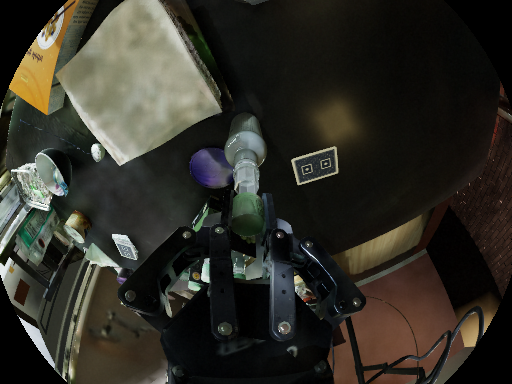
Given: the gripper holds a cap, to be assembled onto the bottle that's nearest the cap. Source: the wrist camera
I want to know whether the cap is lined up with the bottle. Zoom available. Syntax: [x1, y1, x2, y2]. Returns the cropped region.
[210, 150, 310, 250]
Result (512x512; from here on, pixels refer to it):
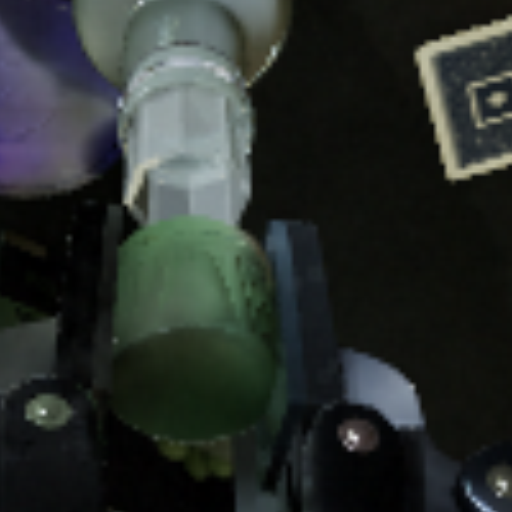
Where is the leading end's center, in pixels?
(190, 278)
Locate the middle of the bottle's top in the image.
(188, 197)
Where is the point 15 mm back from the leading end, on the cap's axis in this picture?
(191, 349)
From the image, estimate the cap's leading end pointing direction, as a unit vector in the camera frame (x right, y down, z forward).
[-0.05, -0.63, 0.78]
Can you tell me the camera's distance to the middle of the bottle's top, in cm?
15.5 cm
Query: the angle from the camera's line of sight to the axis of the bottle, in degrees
38
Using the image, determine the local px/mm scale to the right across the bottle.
6.1
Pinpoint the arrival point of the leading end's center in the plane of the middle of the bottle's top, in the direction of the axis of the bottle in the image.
(188, 215)
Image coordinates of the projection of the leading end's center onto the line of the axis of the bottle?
(190, 260)
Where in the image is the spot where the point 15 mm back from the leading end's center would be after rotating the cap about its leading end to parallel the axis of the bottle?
(192, 350)
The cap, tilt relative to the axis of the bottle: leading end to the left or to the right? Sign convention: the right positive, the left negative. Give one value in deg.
1
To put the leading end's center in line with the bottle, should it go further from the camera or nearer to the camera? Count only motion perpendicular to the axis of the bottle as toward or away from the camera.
nearer
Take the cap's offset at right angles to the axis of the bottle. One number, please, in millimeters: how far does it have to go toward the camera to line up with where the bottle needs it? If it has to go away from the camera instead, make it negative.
+3.8 mm
